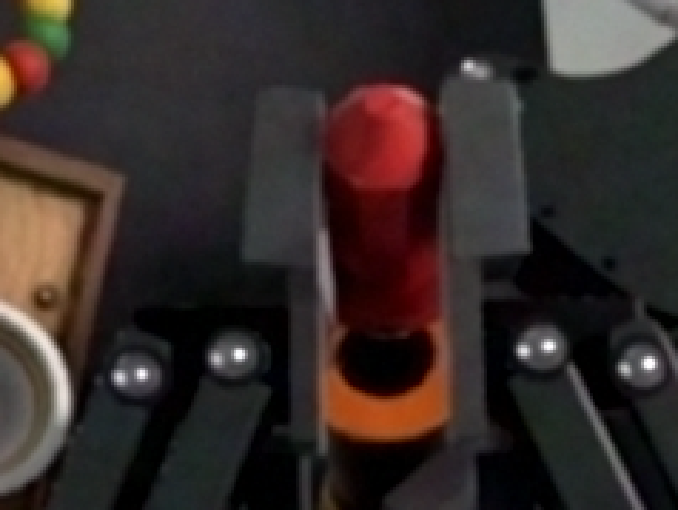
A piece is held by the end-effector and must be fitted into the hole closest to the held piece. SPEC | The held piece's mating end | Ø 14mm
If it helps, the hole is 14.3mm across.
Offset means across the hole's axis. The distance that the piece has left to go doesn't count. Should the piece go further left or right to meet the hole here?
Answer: left
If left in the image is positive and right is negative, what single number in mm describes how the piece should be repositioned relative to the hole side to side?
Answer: +1 mm
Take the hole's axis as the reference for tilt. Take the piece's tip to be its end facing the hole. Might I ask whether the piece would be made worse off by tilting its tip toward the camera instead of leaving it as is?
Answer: No
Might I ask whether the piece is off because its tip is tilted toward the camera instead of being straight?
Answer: No
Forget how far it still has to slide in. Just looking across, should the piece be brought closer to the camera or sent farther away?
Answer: closer
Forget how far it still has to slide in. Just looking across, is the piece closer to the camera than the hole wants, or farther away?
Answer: farther away
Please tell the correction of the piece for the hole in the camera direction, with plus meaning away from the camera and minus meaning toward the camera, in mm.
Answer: -4 mm
